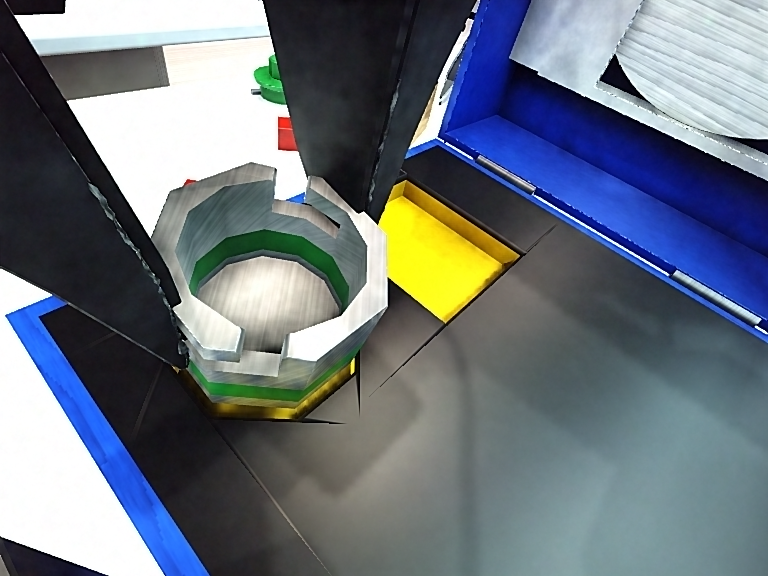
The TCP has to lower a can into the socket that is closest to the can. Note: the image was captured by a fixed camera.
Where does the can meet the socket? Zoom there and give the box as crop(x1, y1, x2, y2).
crop(120, 150, 440, 470)
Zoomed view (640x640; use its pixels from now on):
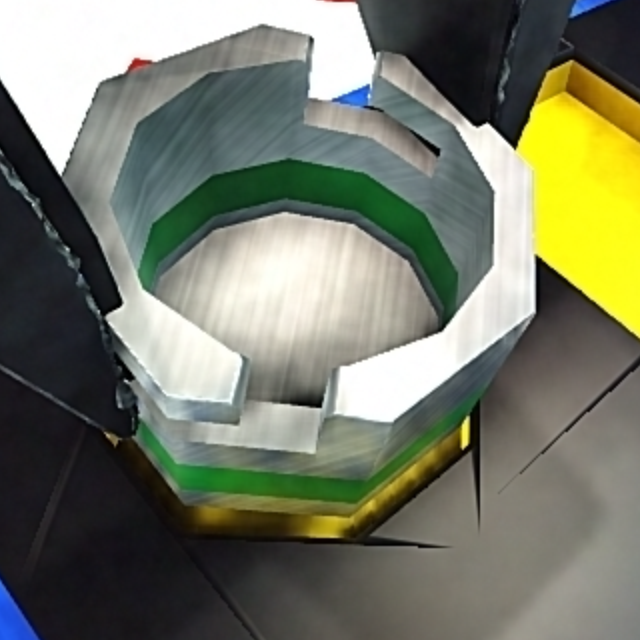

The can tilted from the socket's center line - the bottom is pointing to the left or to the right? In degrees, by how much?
5° left

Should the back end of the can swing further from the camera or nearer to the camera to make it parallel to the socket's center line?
Further

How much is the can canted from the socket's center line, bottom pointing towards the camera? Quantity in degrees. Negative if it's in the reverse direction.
-11

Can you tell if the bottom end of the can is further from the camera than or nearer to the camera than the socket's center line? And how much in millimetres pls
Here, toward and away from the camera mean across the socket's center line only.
0.0 mm
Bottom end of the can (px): (298, 341)
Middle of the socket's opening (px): (302, 364)
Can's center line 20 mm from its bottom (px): (311, 254)
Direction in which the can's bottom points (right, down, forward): [-0.30, 0.51, 0.81]
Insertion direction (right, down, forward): [-0.18, 0.66, 0.73]
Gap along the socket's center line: 5.0 mm
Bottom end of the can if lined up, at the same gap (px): (300, 340)
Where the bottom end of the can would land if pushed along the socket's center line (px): (299, 365)
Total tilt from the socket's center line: 12°
